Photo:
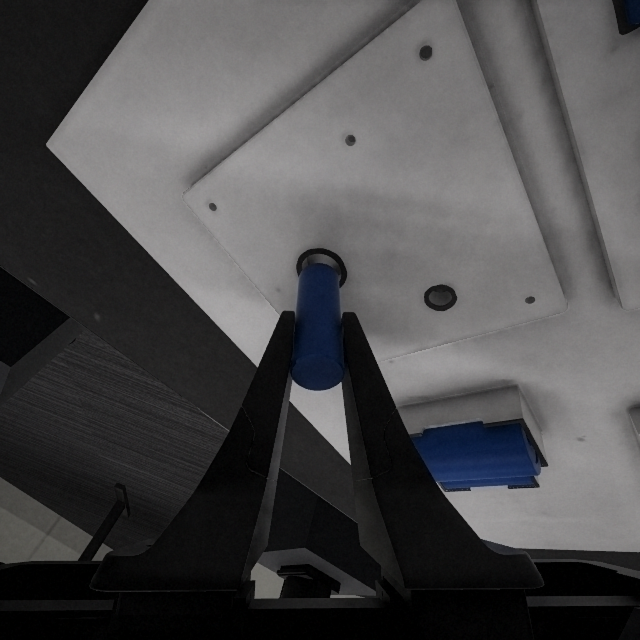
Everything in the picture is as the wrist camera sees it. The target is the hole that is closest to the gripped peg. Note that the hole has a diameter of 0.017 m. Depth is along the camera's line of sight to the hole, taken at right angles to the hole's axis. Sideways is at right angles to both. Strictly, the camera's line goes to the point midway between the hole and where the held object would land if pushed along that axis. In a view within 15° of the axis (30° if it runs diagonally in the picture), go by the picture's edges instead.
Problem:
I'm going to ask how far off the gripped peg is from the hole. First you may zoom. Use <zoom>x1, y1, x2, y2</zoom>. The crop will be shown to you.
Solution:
<zoom>200, 170, 390, 360</zoom>
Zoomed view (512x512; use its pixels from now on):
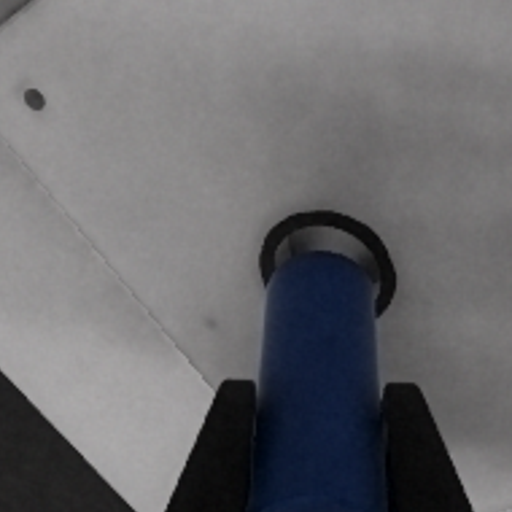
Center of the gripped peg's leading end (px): (320, 295)
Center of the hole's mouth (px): (326, 274)
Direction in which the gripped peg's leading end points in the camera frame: [0.00, -0.64, 0.77]
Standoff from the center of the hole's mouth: 8.3 mm
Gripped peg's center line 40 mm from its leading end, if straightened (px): (233, 483)
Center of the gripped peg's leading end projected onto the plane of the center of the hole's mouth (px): (333, 266)
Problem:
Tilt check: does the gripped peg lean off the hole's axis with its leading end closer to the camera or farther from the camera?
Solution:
Farther
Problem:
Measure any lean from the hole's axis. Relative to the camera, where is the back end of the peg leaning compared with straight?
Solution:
Toward the camera
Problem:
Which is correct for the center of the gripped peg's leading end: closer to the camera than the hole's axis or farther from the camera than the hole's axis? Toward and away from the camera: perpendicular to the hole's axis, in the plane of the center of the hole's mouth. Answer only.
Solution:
Closer
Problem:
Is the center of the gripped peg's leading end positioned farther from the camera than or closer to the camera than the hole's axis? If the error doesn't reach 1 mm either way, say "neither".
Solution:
Closer
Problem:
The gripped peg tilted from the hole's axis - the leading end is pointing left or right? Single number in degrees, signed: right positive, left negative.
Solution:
-13
